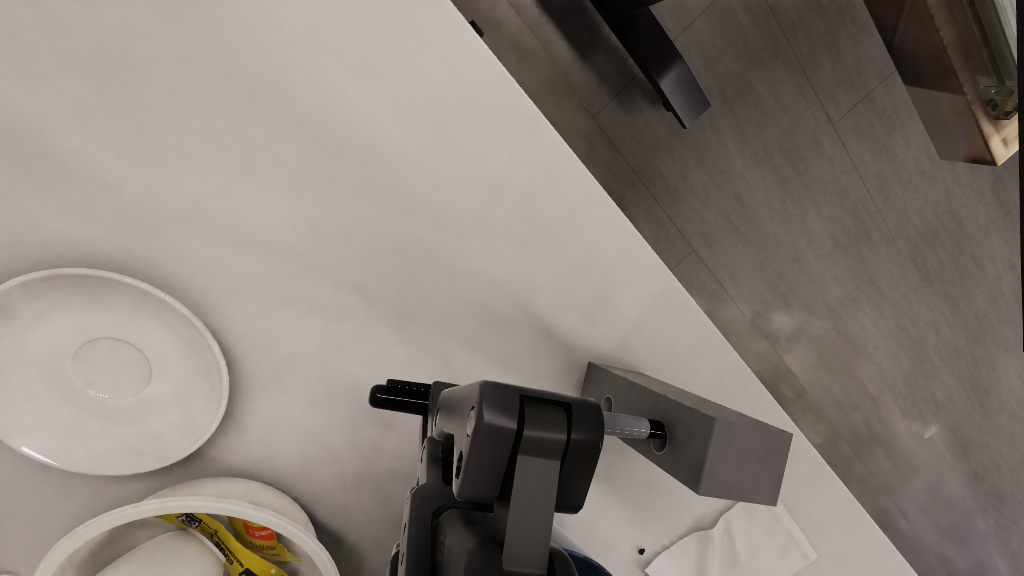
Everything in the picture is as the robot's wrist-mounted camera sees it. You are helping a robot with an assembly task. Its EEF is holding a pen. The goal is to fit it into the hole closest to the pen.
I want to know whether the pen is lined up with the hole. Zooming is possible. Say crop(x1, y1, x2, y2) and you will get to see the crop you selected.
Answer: crop(580, 370, 690, 480)
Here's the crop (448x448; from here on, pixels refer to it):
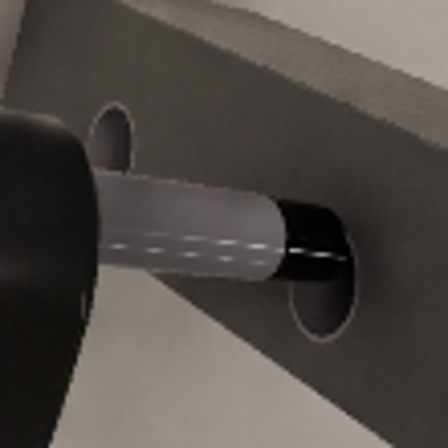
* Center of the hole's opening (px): x=323, y=281
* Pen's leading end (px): x=325, y=245
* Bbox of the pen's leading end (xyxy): [301, 206, 350, 284]
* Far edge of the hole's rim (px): x=291, y=275
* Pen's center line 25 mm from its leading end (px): x=147, y=223
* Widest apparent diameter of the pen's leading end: 78 px
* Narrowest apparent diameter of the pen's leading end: 49 px
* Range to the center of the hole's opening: 25.9 cm
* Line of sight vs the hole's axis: 55°
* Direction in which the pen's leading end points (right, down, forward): [0.92, 0.20, 0.34]
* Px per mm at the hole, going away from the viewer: 5.1
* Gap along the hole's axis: 1.4 mm
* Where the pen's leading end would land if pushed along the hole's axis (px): x=335, y=246
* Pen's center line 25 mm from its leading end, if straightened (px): x=141, y=211
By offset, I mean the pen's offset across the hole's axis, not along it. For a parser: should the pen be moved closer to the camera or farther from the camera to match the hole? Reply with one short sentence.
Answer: It should be moved farther from the camera.
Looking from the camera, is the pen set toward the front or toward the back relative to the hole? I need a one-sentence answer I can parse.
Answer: It is set toward the front.
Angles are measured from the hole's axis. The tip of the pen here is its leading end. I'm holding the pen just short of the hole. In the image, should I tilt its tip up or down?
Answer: Down
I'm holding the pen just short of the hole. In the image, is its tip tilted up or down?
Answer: Up
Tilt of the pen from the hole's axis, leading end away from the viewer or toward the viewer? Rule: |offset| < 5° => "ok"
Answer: ok
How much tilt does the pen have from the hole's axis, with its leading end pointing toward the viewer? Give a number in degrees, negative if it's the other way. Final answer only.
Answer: -3
